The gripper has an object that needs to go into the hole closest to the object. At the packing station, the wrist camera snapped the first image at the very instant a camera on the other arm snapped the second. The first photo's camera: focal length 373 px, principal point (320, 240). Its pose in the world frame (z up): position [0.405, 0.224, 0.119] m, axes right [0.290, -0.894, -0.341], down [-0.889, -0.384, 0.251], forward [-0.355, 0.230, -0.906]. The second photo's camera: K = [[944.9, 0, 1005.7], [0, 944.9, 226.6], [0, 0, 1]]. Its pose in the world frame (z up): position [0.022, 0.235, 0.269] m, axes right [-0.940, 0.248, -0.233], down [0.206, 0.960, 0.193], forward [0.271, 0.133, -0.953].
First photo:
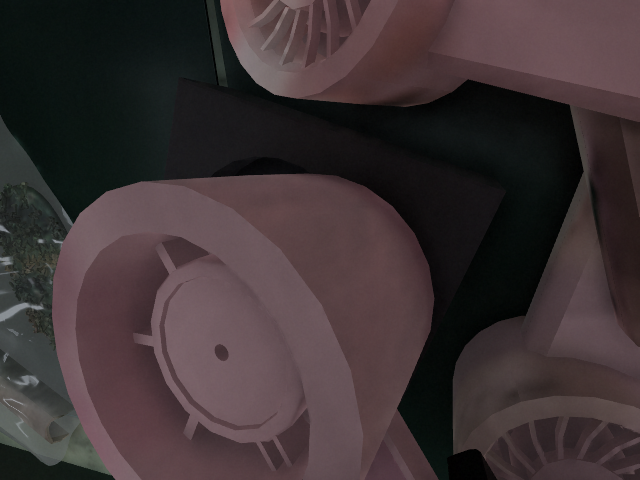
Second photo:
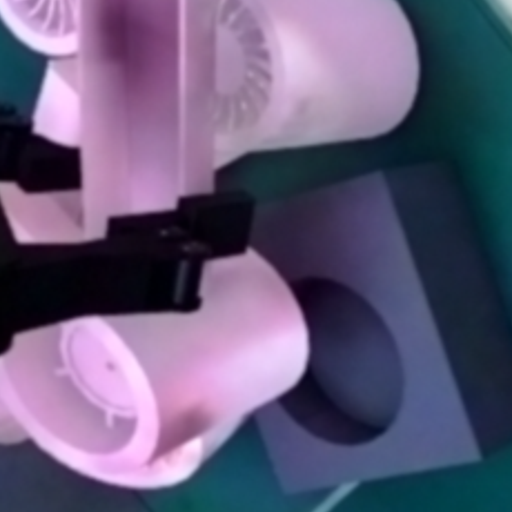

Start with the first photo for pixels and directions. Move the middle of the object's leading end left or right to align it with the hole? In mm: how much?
26 mm left
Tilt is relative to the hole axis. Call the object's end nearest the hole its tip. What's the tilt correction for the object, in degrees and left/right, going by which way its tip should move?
7° left
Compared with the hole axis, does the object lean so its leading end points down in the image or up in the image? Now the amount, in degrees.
3° down
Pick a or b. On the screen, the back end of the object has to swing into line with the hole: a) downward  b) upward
a
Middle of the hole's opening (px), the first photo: (265, 253)
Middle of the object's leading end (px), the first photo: (316, 289)
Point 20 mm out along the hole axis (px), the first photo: (233, 272)
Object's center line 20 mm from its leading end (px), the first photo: (274, 317)
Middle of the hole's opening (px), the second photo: (330, 362)
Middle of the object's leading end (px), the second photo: (231, 316)
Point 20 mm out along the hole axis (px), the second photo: (275, 382)
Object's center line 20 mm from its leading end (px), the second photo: (169, 342)
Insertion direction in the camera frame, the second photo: [0.23, -0.19, 0.95]
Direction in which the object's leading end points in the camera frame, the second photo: [0.21, -0.31, 0.92]
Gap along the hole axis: 21 mm
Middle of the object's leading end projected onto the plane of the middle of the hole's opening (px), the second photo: (290, 299)
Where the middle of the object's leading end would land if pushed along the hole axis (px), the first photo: (340, 264)
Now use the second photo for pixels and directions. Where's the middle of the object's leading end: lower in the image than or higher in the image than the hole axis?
Higher
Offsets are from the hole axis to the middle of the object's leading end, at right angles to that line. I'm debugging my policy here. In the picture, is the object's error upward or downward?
Upward
